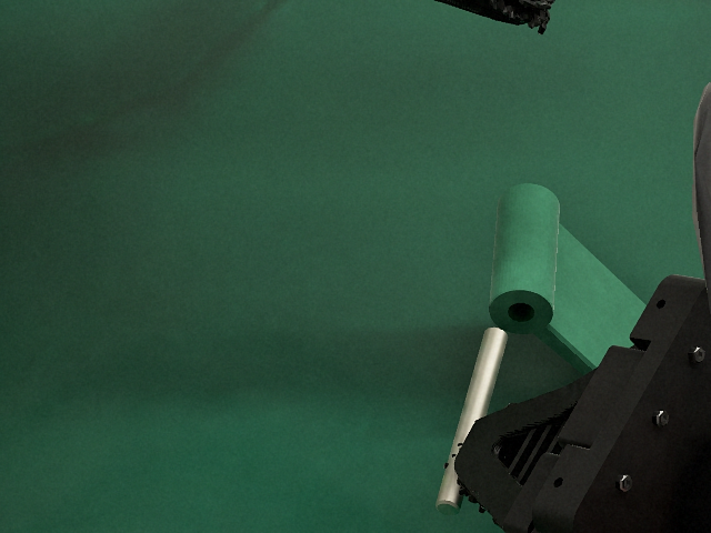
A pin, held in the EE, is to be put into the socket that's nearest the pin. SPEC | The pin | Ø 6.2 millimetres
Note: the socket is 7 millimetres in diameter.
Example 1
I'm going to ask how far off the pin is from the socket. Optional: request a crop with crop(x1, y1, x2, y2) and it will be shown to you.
crop(410, 280, 570, 440)
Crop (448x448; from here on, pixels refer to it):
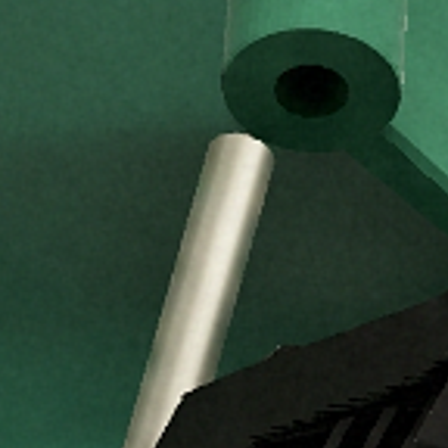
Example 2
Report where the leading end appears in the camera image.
[242, 150]
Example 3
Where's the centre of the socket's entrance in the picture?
[311, 91]
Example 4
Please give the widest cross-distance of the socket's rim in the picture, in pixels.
76 px
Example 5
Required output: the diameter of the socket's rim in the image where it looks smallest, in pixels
53 px
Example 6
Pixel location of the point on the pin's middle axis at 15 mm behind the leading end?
[206, 280]
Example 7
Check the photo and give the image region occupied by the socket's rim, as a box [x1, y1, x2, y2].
[273, 64, 349, 117]
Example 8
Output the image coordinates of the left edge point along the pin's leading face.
[209, 143]
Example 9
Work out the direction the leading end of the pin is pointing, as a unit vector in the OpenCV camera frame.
[0.25, -0.76, 0.60]
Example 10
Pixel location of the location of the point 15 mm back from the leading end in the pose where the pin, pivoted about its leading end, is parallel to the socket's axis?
[233, 271]
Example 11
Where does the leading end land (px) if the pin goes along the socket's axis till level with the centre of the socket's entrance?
[246, 100]
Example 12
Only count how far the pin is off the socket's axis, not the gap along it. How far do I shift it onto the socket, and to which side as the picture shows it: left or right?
5.8 mm to the right
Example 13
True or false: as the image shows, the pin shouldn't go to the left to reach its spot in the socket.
True
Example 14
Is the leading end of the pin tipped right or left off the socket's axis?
Right
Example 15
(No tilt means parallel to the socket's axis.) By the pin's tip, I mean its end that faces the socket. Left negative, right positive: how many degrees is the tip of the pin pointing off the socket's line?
9°
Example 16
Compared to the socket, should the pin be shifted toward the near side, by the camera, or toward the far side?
Toward the near side, 1.9 mm.
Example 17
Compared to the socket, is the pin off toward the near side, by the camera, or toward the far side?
Toward the far side, 1.9 mm.
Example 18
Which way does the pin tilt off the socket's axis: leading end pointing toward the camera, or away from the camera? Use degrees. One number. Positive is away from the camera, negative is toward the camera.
-7
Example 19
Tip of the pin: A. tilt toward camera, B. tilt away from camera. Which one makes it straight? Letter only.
B
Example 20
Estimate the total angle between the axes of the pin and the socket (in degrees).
11°
